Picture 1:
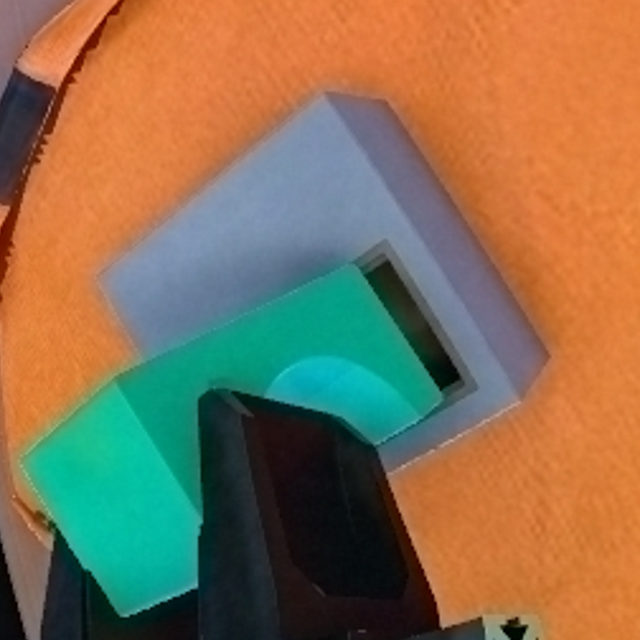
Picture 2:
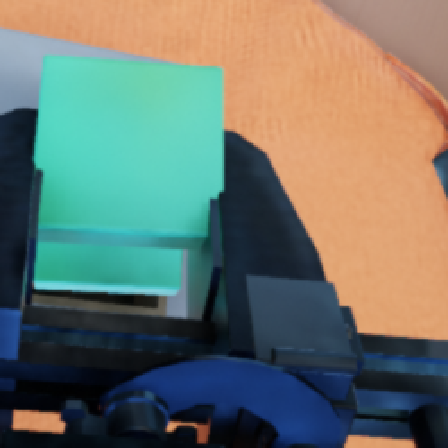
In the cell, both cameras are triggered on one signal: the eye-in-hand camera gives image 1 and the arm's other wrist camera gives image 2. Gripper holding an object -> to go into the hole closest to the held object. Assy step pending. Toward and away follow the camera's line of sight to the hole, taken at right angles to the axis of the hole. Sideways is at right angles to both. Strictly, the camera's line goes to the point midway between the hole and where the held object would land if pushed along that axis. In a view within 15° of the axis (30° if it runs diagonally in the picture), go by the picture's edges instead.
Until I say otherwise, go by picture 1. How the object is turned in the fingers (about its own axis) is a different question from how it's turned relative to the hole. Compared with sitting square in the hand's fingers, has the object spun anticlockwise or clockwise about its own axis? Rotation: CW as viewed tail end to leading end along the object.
anticlockwise

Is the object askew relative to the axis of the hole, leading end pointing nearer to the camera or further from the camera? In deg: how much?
13° nearer
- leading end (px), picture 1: (344, 367)
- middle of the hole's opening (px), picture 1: (361, 358)
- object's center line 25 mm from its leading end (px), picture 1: (264, 418)
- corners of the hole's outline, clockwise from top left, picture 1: (264, 332), (383, 251), (466, 385), (339, 457)
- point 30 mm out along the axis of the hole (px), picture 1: (298, 396)
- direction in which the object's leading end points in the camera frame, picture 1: [0.65, -0.23, 0.72]
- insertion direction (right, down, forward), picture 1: [0.53, -0.09, 0.85]
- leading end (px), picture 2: (109, 225)
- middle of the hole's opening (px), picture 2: (98, 234)
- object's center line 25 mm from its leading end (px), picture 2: (116, 196)
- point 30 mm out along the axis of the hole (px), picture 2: (138, 203)
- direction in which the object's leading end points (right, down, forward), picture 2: [-0.11, 0.43, 0.89]
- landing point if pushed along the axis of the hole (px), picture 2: (98, 233)
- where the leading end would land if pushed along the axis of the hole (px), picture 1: (360, 357)

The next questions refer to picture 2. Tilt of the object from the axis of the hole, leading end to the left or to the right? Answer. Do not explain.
right

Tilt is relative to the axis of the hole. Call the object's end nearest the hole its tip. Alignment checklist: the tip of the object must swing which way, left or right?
left
